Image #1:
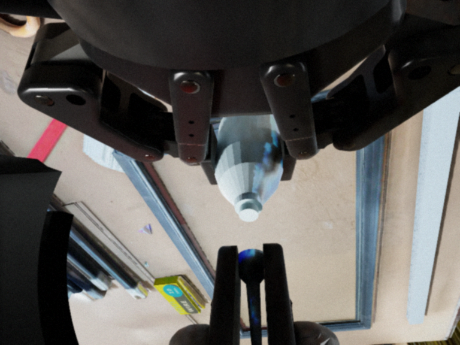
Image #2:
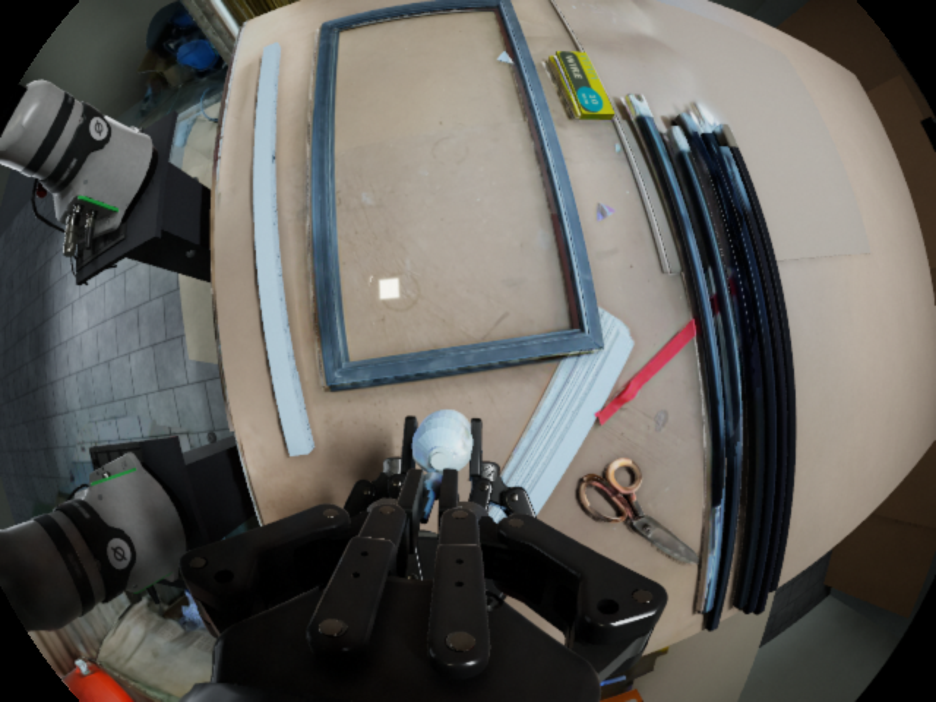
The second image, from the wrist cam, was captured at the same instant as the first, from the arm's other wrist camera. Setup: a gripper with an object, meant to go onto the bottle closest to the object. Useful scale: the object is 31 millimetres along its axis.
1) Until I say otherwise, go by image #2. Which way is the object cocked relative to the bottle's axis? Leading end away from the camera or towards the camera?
towards

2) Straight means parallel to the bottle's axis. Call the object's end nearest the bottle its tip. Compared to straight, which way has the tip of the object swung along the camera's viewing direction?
Toward the camera

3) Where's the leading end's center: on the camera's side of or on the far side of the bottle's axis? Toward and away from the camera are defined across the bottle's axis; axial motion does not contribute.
far side

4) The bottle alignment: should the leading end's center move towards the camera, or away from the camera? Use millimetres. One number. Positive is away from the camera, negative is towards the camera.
-3.9

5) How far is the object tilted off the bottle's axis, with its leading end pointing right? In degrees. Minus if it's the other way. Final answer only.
1
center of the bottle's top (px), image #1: [248, 215]
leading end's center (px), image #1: [251, 260]
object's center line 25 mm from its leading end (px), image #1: [256, 327]
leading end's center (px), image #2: [433, 484]
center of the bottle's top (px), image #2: [439, 461]
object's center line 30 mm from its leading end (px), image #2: [423, 517]
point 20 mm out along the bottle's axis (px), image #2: [436, 473]
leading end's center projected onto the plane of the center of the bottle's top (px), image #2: [437, 468]
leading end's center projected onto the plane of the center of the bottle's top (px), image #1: [250, 209]

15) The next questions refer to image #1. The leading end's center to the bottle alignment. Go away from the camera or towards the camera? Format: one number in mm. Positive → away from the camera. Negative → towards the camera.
3.8

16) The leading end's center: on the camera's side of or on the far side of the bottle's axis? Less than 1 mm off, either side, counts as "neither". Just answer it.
camera's side
